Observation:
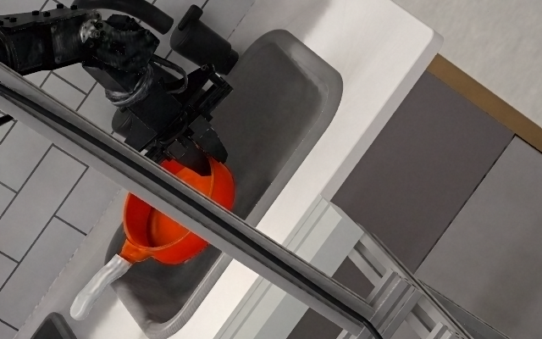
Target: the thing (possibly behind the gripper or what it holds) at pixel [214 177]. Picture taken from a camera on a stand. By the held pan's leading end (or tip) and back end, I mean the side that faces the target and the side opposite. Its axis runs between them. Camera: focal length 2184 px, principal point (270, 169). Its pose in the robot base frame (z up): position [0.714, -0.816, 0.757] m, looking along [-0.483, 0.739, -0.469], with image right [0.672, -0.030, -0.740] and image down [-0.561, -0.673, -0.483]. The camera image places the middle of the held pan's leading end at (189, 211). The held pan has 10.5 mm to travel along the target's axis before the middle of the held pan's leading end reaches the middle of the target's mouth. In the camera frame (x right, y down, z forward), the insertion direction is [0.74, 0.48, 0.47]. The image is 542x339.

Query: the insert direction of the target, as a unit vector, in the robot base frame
[0.00, 0.00, -1.00]
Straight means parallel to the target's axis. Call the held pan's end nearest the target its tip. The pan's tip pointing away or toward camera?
away
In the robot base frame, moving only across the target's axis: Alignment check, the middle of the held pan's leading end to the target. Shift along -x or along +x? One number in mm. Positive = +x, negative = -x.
+16.7
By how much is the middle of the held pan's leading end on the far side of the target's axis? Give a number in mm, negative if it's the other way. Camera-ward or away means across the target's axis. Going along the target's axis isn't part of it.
-16.3
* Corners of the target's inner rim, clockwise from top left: (263, 29), (337, 90), (160, 337), (101, 256)
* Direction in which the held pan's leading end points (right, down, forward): [0.61, 0.46, 0.65]
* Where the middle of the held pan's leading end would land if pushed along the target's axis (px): (199, 218)
